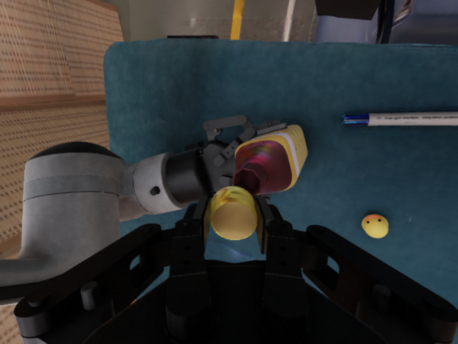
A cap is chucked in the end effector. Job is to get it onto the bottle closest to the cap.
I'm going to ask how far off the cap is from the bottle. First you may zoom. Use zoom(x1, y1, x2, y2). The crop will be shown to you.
zoom(180, 160, 290, 270)
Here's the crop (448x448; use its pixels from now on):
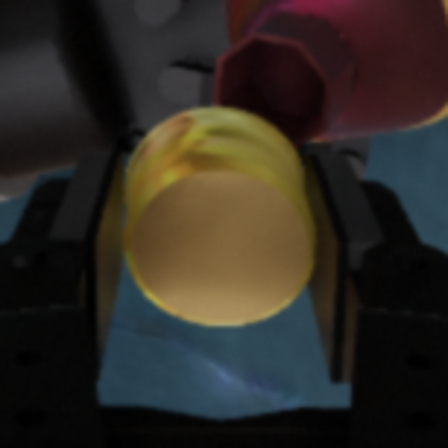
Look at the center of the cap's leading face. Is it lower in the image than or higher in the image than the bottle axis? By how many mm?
lower, 8.6 mm
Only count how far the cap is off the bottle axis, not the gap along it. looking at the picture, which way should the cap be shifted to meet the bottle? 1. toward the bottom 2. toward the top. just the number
2
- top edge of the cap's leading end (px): (215, 104)
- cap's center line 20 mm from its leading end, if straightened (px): (168, 237)
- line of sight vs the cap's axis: 25°
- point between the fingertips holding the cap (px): (213, 217)
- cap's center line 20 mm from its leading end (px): (217, 241)
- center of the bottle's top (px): (270, 93)
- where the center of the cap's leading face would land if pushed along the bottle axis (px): (269, 131)
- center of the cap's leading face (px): (215, 188)
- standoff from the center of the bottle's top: 30.4 mm
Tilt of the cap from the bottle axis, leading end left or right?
left
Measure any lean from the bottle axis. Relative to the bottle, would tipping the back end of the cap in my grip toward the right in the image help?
No
